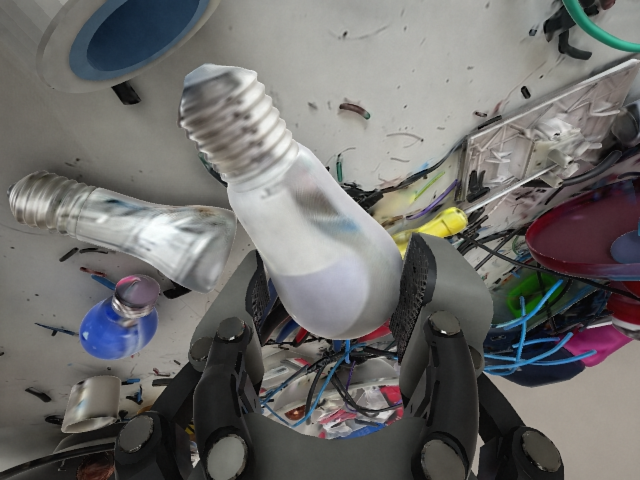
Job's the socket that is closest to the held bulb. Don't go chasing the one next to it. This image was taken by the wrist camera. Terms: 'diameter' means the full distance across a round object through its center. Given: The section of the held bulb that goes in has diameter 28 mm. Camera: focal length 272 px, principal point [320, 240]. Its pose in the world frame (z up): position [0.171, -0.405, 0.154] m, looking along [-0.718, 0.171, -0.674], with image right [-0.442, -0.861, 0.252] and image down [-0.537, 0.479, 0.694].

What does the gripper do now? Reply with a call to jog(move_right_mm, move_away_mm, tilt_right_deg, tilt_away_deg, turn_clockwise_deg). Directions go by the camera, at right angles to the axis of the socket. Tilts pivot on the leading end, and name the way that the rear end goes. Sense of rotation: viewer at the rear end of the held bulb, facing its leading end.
jog(-3.7, -6.5, 2, -12, 0)
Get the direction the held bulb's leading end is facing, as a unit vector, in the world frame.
[0.99, -0.04, -0.13]
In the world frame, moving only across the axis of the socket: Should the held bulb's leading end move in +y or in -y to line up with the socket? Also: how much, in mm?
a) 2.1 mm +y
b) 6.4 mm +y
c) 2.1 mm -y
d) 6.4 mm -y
a
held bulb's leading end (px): [195, 69]
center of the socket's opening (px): [147, 30]
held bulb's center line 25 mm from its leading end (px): [251, 149]
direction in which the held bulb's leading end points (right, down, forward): [-0.44, -0.64, -0.63]
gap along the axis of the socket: 9.7 mm
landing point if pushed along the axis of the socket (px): [166, 30]
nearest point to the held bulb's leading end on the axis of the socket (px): [180, 73]
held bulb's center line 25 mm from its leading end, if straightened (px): [255, 150]
